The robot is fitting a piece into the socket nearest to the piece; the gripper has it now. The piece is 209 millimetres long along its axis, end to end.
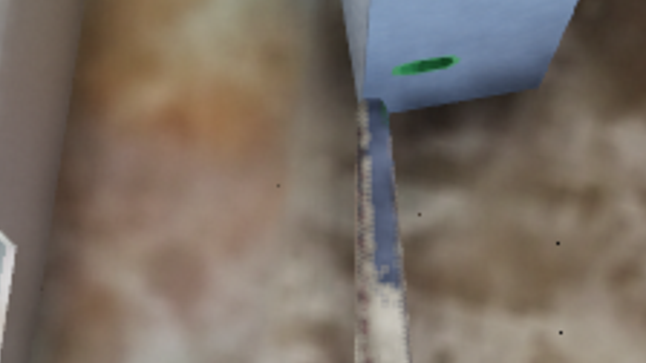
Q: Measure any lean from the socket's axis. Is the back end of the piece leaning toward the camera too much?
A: Yes

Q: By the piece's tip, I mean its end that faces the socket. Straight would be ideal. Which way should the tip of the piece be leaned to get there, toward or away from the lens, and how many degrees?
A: Toward the lens, 21°

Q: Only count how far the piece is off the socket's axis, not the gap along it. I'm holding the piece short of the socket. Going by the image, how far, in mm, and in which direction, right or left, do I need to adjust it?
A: 7.0 mm, right

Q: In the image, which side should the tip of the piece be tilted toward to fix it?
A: Left

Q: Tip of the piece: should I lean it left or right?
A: Left.
